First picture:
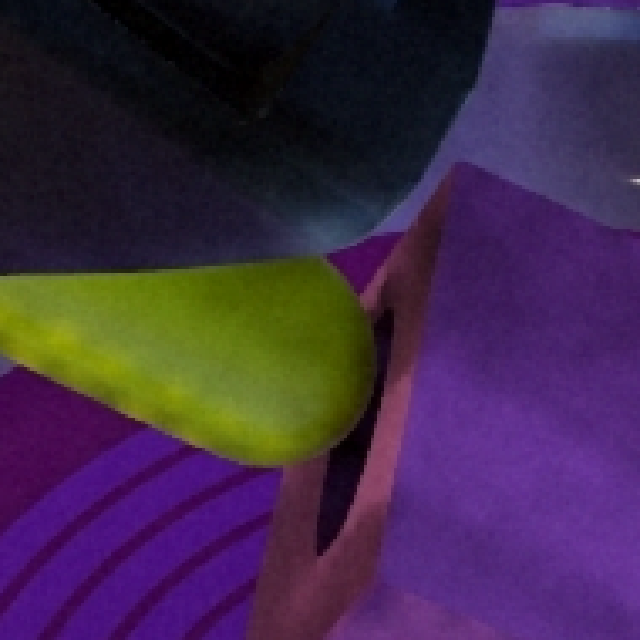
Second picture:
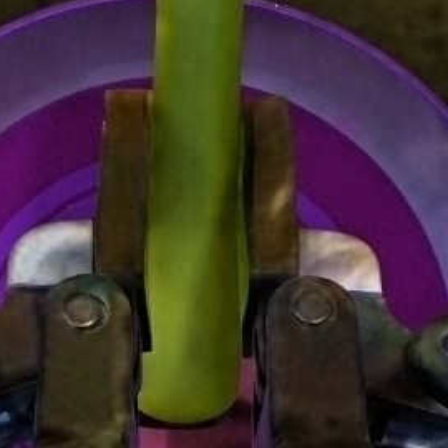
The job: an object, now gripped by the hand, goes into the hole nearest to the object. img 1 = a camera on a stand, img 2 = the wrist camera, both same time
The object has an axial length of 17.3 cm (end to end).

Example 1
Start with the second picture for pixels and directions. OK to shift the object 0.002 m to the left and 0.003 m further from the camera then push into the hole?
Yes. It's already straight, so go ahead.
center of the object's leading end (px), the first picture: (370, 392)
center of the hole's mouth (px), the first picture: (355, 428)
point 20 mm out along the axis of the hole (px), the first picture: (136, 335)
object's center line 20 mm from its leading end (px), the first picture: (151, 298)
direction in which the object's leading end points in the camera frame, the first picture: [0.90, 0.38, 0.19]
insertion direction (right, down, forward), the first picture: [0.90, 0.38, 0.22]
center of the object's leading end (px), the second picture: (181, 419)
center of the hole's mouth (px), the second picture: (172, 409)
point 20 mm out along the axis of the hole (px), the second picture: (173, 339)
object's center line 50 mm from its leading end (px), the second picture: (191, 218)
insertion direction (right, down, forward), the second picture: [-0.02, 0.76, 0.65]
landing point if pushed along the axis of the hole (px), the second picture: (181, 419)
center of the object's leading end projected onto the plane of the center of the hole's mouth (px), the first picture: (372, 393)
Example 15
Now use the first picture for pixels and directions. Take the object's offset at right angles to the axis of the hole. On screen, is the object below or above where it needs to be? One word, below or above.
above
